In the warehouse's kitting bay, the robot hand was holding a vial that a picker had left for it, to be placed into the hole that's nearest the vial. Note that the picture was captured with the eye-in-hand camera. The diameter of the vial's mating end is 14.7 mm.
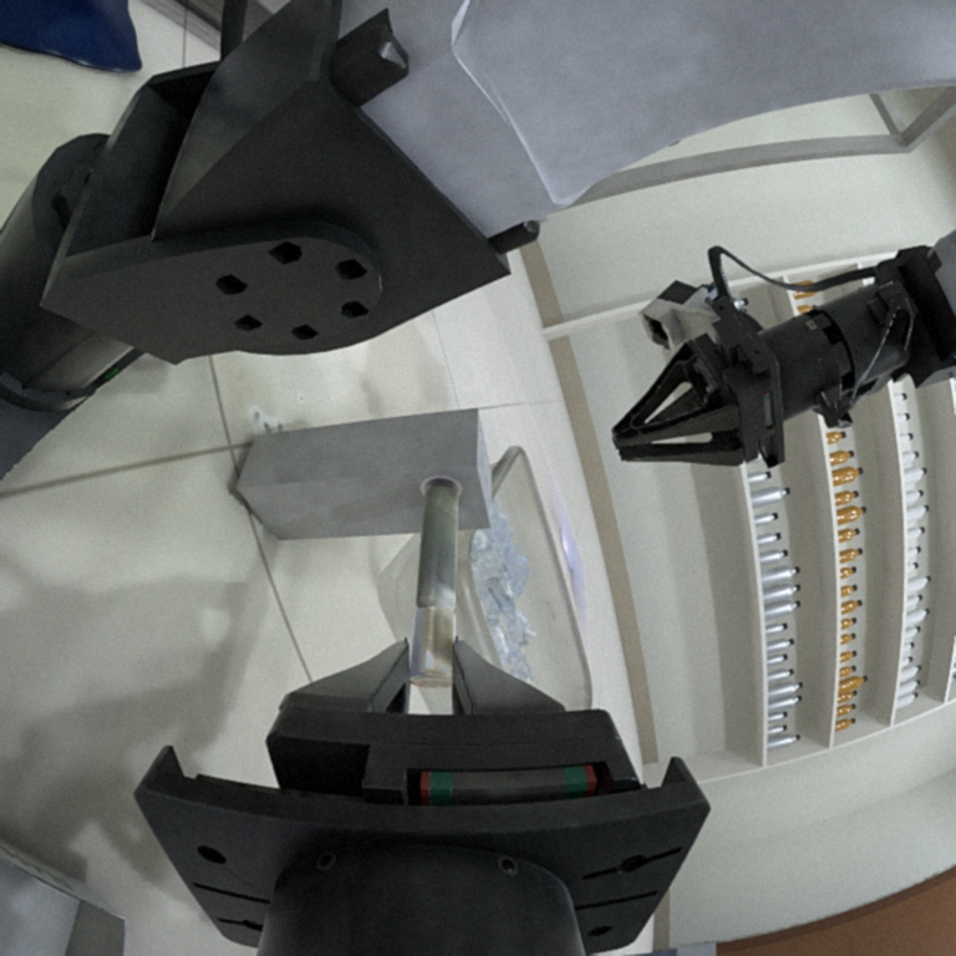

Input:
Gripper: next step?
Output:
Move the vial 2.0 mm away from the camera. Then slide it straight in.
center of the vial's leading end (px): (441, 495)
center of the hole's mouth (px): (441, 489)
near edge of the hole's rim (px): (442, 478)
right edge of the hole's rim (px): (458, 490)
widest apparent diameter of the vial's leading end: 33 px
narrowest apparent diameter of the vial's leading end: 21 px
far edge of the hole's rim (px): (440, 499)
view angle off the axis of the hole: 52 degrees
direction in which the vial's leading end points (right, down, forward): [0.00, -0.75, 0.66]
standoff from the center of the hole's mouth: 5.0 mm
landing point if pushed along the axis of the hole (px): (442, 486)
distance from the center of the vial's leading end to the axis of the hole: 2.0 mm
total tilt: 2 degrees
